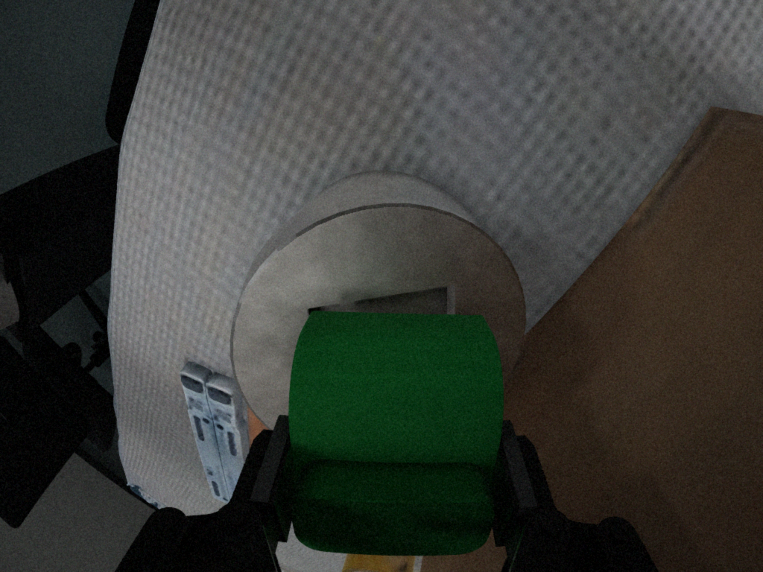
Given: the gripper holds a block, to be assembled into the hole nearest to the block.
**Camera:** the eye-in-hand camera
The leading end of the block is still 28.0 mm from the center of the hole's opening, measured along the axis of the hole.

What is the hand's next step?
Tilt the block's back end 10° right and 11° away from the camera, pivoting on its leading end. Roll it 6° counterclockwise, as seen from its back end. Move the block 1.6 mm right and 6.5 mm away from the camera. Then push it straight in.

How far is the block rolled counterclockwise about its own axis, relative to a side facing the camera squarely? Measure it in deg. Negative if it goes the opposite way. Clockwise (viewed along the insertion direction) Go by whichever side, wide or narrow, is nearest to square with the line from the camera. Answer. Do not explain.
-2
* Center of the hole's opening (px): (388, 358)
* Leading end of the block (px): (395, 388)
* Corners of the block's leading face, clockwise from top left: (310, 310), (484, 315), (464, 448), (319, 445)
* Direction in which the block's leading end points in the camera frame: [0.03, -0.29, 0.96]
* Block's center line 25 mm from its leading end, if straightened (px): (411, 433)
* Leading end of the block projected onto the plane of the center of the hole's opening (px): (380, 349)
